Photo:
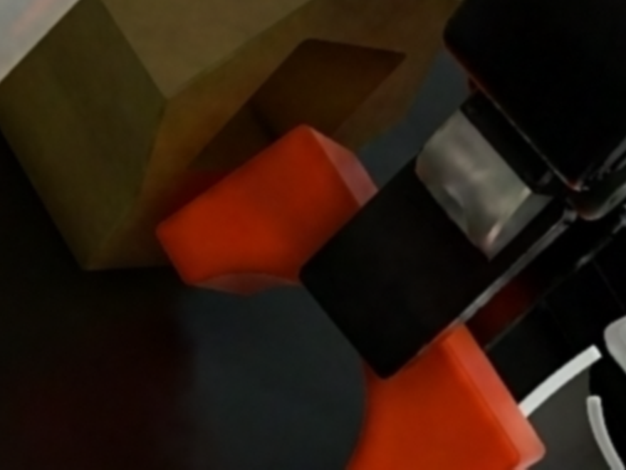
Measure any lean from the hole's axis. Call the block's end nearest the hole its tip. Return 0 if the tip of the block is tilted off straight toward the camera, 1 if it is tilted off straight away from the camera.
0
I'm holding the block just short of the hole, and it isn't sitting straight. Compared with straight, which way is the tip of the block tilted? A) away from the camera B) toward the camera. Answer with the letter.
B
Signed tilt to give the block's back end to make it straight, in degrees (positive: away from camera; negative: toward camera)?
-6°
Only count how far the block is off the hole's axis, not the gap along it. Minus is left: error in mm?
-13.0 mm
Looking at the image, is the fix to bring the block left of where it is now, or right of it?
The fix is to bring it right.
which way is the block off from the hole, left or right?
left
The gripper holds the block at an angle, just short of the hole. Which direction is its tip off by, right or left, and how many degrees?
Right, 2 degrees
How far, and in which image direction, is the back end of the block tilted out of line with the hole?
2° to the left
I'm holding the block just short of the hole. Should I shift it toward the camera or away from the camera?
I should shift it toward the camera.
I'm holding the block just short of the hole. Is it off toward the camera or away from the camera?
It's off away from the camera.
